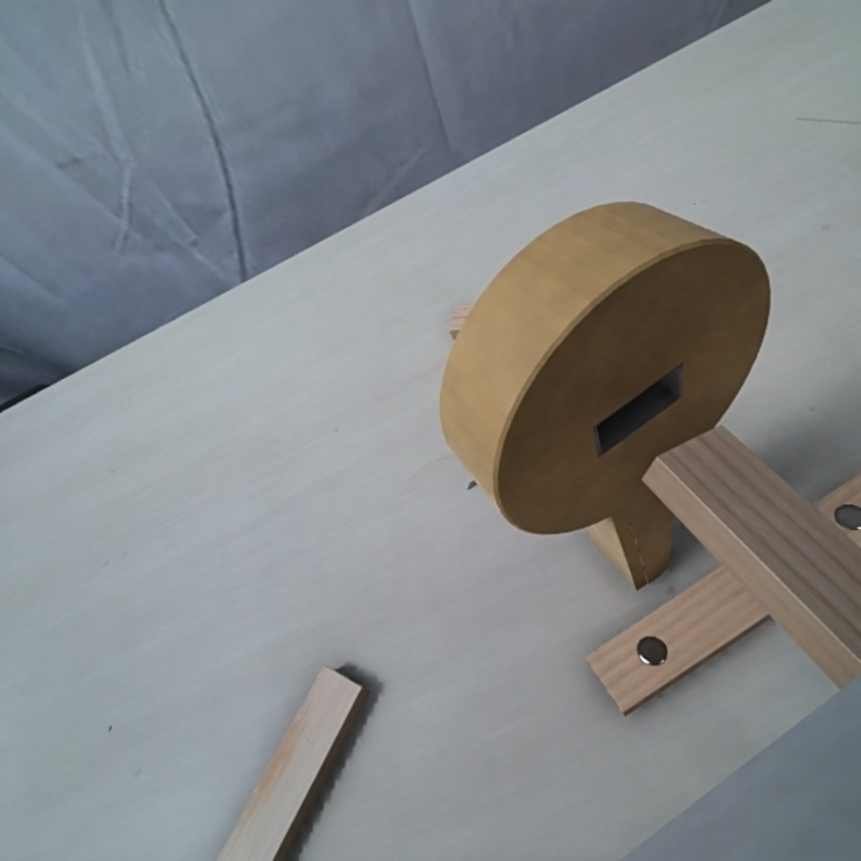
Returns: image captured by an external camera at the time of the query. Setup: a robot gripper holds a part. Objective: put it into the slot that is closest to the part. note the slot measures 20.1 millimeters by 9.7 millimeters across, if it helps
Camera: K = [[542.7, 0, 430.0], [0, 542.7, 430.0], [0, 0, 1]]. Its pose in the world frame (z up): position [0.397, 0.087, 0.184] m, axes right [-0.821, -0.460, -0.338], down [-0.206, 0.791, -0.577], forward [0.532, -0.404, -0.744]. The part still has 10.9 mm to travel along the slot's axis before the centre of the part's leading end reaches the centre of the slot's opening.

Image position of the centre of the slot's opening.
(639, 411)
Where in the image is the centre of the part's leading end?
(681, 451)
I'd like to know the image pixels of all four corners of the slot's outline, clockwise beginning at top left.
(596, 426), (679, 366), (678, 397), (602, 454)
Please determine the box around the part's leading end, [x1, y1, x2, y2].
[640, 423, 721, 479]
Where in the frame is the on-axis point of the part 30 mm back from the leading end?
(819, 585)
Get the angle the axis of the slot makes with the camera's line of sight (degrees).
62 deg
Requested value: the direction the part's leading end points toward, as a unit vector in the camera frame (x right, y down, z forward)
[-0.49, -0.69, 0.53]
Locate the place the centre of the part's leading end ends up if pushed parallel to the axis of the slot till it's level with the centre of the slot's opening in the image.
(639, 418)
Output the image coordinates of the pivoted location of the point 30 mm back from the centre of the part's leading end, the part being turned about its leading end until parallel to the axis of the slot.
(834, 571)
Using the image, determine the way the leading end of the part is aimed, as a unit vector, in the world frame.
[0.83, -0.53, 0.18]
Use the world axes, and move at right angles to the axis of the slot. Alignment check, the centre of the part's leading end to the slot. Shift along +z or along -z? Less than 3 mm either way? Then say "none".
none
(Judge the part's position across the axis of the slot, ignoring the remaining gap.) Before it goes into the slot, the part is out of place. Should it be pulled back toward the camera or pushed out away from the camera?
Pulled back
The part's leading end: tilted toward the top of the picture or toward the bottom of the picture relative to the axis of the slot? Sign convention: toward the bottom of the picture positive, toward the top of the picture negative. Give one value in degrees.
-6
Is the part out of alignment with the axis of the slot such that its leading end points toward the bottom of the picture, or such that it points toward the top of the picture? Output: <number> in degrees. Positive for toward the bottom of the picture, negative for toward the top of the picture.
-6
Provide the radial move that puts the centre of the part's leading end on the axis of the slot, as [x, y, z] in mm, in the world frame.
[-0.1, -0.2, 2.1]
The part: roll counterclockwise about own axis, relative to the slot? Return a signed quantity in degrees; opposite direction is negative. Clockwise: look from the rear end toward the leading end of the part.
-23
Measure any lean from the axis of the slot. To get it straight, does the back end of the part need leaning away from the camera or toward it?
Toward the camera
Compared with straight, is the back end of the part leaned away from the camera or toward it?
Away from the camera
